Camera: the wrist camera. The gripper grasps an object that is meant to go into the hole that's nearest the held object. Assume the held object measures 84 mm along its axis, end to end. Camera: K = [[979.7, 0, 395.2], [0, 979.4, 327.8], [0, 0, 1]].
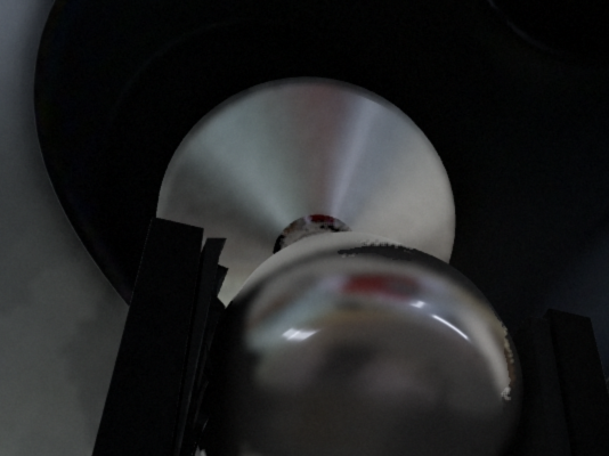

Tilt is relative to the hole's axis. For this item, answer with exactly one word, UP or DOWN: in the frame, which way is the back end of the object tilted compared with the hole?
DOWN
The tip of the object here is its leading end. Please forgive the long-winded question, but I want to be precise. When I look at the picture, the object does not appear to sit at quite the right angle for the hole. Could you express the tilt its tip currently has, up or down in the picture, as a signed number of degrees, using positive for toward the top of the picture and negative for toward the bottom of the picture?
+4°
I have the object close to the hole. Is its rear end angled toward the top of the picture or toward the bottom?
Bottom
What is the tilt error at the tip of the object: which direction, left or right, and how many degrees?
Right, 2°
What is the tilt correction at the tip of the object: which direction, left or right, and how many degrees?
Left, 2°
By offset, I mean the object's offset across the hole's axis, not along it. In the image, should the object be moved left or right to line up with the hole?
Left
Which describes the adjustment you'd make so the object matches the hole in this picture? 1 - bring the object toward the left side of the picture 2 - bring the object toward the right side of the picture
1
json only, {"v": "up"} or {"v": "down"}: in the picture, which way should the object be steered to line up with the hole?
{"v": "up"}
